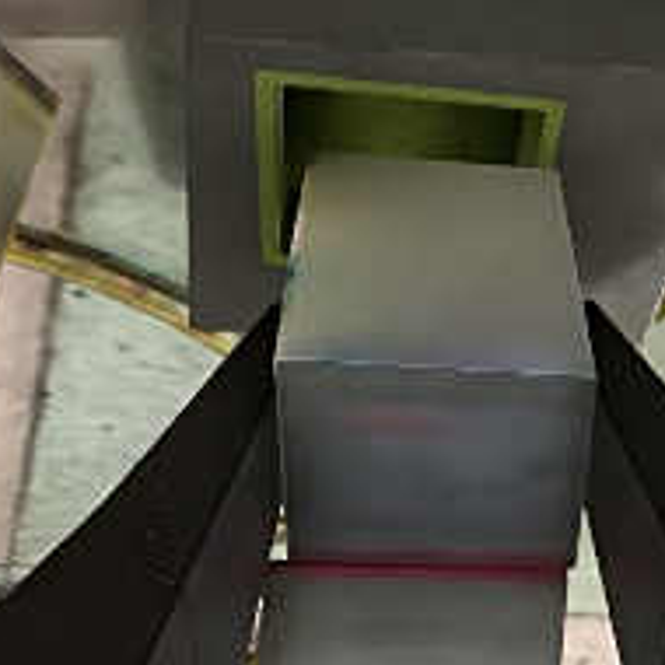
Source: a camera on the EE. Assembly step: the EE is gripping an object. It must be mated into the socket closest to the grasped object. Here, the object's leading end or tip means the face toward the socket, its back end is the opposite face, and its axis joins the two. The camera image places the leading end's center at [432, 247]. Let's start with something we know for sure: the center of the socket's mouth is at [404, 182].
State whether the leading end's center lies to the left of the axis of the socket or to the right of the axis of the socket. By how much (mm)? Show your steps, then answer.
Leading end at [432, 247], socket at [404, 182]
Gap along the axis ≈ 11.4 mm
Pushed straight in, it lands at [430, 192]
Its miss has a component of 25.8 px to the right
Scale that way ≈ 6.13 px/mm
Offset = 25.8 / 6.13 = 4.2 mm
Final answer: 4.2 mm right
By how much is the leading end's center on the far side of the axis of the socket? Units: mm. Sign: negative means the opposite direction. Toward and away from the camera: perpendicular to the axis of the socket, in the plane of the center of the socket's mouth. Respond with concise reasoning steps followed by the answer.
Leading end at [432, 247], socket at [404, 182]
Gap along the axis ≈ 11.4 mm
Pushed straight in, it lands at [430, 192]
Its miss has a component of 11.3 px further from the camera
Scale that way ≈ 4.22 px/mm
Offset = 11.3 / 4.22 = 2.7 mm
Final answer: 2.7
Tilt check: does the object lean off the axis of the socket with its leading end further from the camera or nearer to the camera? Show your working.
Leading end at [432, 247]
30 mm back along its center line: [432, 394]
If it were straight, that would be at [437, 425]
The difference has a component of 26.8 px nearer to the camera
At about 4.3 px/mm, that's 26.8 / 4.3 = 6.2 mm
Its back end leans asin(6.2 / 30) = 12° that way, so its leading end points further from the camera
Final answer: Further
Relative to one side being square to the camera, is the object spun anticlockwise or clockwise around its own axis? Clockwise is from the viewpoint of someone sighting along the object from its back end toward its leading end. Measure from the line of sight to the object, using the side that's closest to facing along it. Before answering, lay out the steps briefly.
Across its leading end, its midline runs from [308, 243] to [554, 252]
Square to the camera, that would run from [308, 249] to [554, 246]
So it's rolled about 3° clockwise
Final answer: Clockwise
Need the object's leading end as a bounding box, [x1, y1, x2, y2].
[307, 149, 566, 336]
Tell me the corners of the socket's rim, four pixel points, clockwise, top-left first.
[274, 84], [556, 103], [515, 266], [265, 254]
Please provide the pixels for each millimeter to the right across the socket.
6.2
